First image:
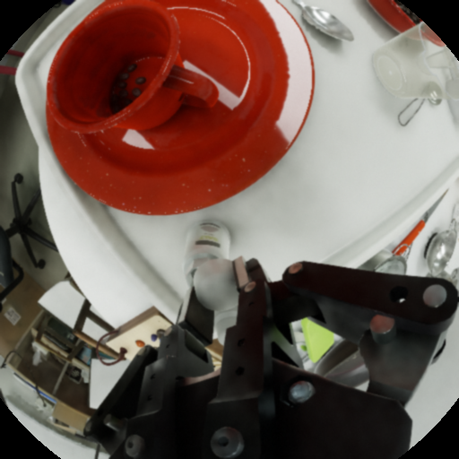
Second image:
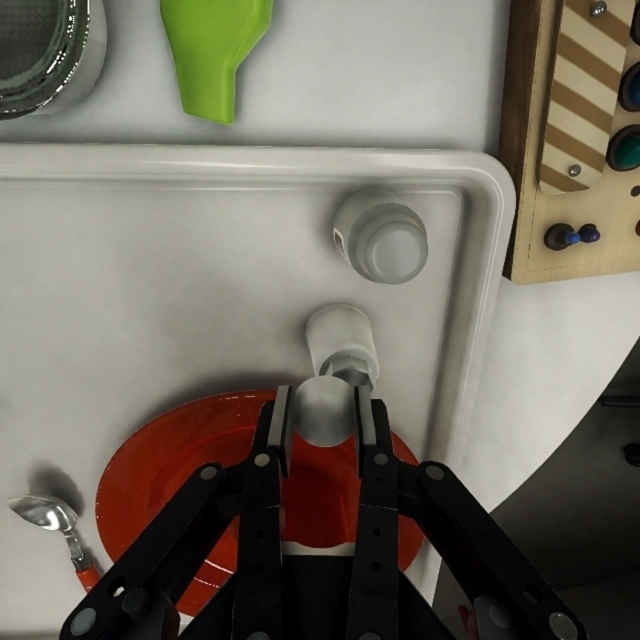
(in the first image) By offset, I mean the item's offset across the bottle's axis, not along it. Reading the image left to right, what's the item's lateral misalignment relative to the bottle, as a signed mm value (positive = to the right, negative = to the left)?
+10.1 mm
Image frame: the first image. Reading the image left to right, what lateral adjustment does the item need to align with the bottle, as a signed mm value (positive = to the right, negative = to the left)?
-10.1 mm
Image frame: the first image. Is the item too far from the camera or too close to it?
Too close to the camera, by 9.8 mm.
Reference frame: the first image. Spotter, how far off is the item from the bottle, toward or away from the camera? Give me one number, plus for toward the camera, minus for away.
+9.8 mm
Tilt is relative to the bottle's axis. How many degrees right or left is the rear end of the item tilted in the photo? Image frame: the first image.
6° right.
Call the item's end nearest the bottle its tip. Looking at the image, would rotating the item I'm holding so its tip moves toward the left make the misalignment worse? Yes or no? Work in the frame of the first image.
Yes
